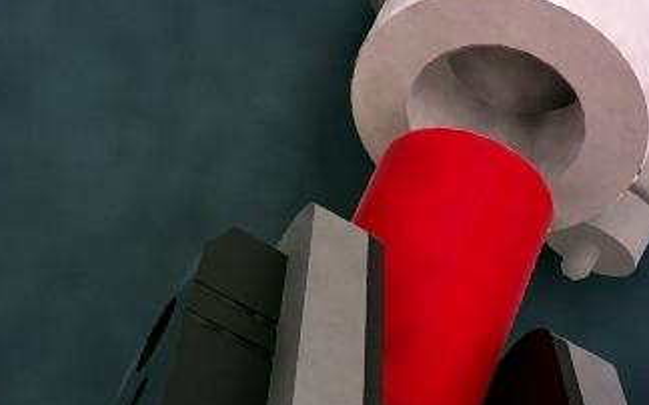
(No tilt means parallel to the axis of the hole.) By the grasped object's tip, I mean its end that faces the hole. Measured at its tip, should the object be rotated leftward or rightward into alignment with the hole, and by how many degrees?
Leftward, 1.6°

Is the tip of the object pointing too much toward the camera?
Yes
